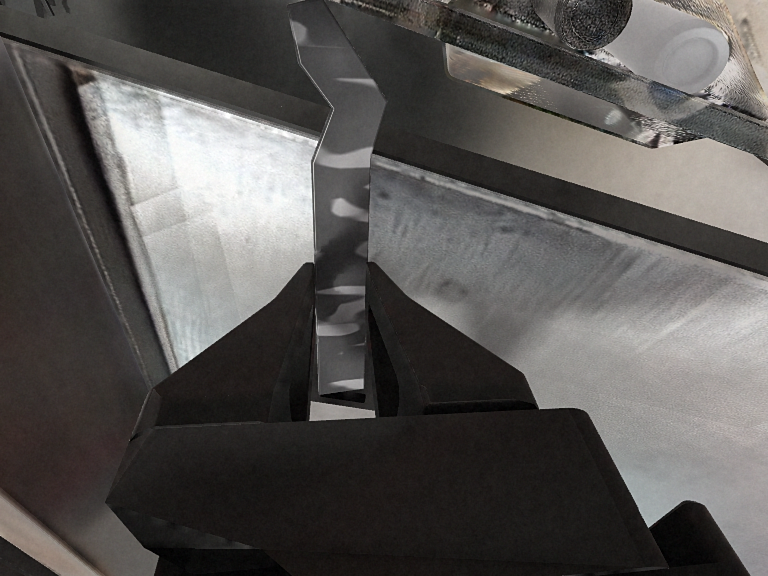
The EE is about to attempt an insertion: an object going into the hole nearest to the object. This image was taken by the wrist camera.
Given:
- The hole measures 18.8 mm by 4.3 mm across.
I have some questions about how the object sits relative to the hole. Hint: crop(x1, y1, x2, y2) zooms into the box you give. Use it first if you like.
crop(250, 220, 440, 410)
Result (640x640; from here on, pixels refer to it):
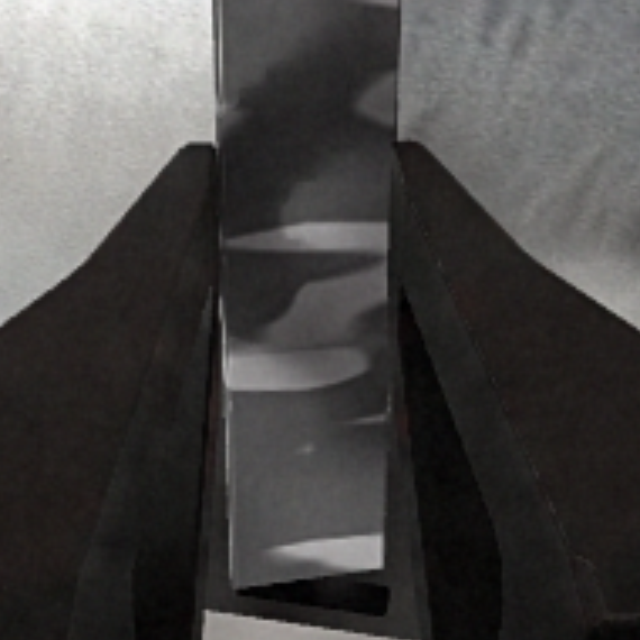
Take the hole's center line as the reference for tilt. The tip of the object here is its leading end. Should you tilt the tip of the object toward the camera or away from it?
away
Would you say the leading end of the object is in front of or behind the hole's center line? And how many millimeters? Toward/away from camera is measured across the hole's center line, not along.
1.7 mm behind
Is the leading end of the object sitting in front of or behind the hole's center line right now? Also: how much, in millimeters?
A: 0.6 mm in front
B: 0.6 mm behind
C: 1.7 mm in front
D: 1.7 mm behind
D
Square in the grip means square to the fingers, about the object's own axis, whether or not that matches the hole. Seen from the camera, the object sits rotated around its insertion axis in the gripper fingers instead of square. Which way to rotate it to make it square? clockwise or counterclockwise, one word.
clockwise
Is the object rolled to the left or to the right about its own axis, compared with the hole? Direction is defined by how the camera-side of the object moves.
Right
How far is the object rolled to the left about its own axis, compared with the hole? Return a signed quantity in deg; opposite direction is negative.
-19.4
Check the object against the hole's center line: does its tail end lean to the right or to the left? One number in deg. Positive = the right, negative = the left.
-1.1
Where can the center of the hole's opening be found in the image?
[310, 590]
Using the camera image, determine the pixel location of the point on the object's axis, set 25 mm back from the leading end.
[307, 405]
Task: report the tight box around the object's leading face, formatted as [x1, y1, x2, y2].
[229, 550, 385, 592]
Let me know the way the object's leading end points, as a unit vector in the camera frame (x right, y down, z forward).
[-0.05, 0.85, 0.53]
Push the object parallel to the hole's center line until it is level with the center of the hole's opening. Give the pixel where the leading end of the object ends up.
[307, 578]
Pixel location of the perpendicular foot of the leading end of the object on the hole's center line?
[310, 582]
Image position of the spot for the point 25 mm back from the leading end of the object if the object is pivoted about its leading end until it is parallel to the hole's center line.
[311, 436]
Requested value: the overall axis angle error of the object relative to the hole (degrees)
10.5
